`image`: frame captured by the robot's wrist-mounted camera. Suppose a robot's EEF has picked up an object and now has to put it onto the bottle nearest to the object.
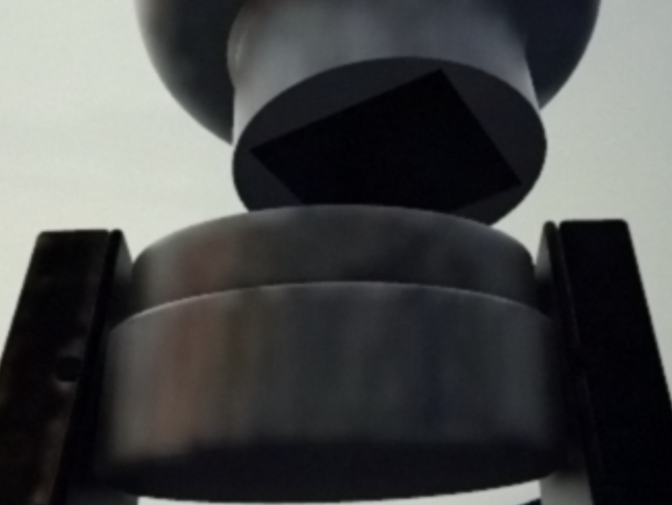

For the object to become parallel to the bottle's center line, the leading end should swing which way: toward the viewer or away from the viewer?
Away

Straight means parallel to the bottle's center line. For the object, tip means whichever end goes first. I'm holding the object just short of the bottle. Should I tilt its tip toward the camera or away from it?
Away from the camera.

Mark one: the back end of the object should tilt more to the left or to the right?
right

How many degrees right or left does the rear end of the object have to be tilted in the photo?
4° right.

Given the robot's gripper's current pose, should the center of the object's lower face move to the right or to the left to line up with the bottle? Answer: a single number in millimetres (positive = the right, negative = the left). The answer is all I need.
6
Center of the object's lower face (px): [336, 279]
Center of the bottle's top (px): [391, 168]
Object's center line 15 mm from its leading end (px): [336, 453]
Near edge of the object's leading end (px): [318, 205]
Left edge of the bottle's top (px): [232, 183]
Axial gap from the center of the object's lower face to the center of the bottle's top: 12 mm
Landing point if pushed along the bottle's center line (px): [330, 174]
